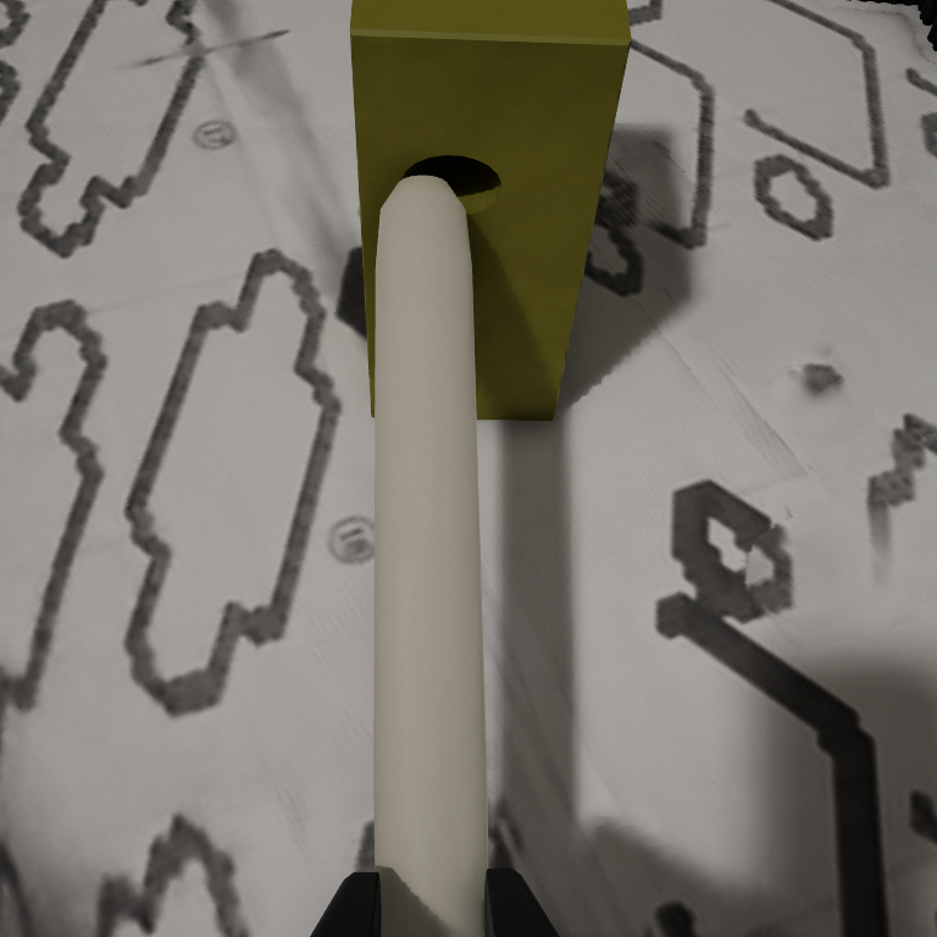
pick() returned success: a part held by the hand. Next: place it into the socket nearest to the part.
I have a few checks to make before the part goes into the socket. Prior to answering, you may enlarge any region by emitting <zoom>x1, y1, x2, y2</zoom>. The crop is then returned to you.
<zoom>160, 20, 680, 540</zoom>
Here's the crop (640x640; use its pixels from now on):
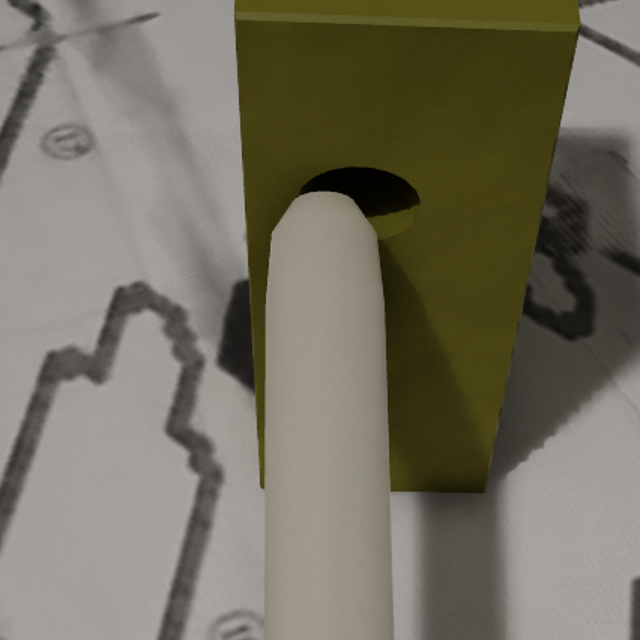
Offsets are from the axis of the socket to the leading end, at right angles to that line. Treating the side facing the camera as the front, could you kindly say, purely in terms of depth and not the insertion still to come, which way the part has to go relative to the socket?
Toward the back
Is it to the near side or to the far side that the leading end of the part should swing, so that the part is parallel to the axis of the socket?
far side
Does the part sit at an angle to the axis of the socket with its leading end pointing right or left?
left
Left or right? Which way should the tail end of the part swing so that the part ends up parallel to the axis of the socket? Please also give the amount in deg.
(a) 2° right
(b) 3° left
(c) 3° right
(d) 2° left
d
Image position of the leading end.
[323, 205]
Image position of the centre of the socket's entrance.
[358, 205]
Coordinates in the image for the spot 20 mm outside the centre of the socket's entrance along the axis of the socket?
[358, 345]
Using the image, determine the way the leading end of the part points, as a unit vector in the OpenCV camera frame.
[-0.03, -0.92, 0.38]
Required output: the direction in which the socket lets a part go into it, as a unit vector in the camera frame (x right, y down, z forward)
[-0.01, -0.85, 0.52]
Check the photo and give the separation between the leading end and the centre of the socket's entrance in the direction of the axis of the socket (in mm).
2.0
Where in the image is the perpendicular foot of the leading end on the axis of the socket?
[358, 218]
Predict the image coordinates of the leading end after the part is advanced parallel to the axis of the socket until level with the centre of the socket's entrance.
[324, 193]
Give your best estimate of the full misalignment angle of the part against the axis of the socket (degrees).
9
